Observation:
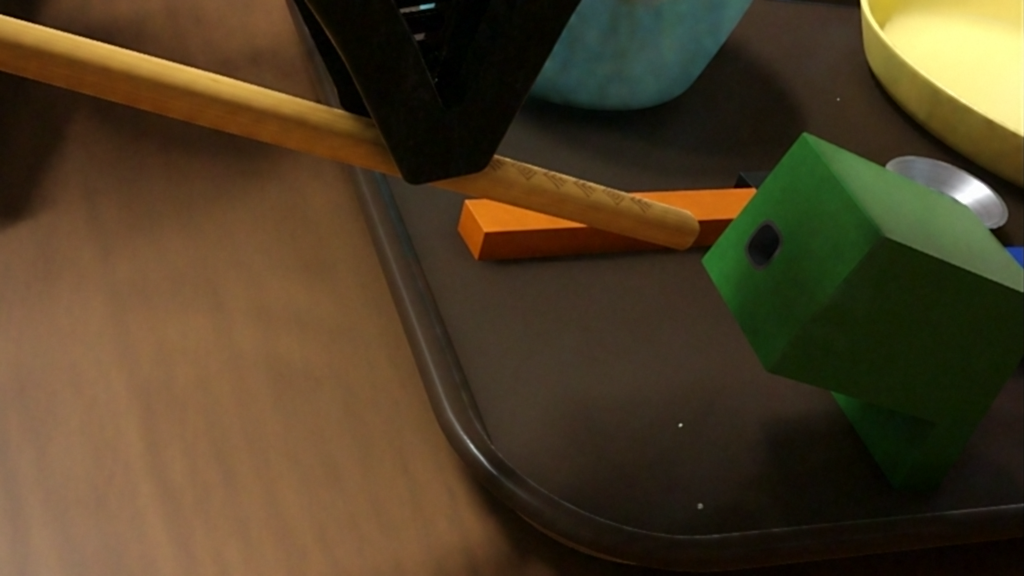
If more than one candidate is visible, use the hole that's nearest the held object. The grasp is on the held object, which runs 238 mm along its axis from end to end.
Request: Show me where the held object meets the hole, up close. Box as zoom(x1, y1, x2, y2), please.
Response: zoom(600, 120, 860, 380)
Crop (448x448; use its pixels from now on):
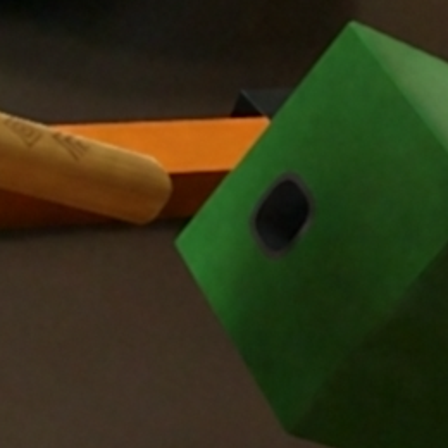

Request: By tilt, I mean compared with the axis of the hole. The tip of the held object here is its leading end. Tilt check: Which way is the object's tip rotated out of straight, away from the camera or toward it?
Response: The tip is rotated 6° away from the camera.

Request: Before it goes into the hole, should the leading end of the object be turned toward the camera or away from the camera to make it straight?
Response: toward

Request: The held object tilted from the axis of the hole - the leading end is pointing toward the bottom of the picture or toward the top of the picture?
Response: Up

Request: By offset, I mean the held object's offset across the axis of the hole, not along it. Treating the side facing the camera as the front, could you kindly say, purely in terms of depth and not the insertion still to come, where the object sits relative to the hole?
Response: Behind it

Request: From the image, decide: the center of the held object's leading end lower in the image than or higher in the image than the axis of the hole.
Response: Lower

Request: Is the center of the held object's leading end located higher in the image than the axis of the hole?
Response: No

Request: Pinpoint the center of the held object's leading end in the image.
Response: x=151, y=192

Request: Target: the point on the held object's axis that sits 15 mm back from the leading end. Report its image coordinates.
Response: x=54, y=165

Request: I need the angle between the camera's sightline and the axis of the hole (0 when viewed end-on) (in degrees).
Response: 49 degrees

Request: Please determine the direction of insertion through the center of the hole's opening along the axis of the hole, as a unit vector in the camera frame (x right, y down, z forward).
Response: [0.82, 0.25, 0.51]

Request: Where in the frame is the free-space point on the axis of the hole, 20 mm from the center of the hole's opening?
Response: x=153, y=167

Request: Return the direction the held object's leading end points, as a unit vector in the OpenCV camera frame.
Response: [0.79, 0.17, 0.59]

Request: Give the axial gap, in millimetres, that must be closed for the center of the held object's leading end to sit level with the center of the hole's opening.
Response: 18.2 mm

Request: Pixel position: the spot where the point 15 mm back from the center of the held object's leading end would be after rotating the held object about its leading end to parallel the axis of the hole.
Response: x=48, y=154

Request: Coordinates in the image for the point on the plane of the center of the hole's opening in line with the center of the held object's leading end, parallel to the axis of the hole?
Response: x=267, y=234

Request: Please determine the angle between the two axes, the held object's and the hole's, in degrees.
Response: 7 degrees
